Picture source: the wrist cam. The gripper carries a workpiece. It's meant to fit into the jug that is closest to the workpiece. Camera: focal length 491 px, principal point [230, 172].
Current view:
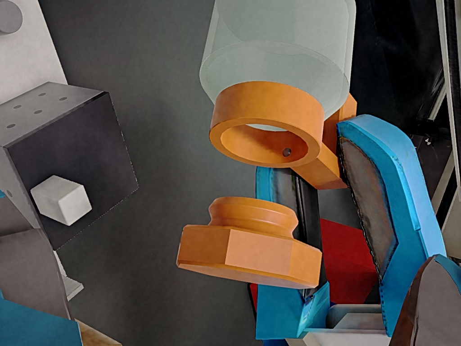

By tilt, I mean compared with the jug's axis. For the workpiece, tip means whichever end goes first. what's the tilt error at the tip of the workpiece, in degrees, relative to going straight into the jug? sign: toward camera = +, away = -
+6°
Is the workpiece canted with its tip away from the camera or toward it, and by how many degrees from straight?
Tip toward the camera, 6°
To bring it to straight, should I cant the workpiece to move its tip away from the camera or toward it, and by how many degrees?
Tip away from the camera, 6°
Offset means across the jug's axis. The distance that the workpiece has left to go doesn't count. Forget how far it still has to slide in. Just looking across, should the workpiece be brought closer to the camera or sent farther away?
farther away
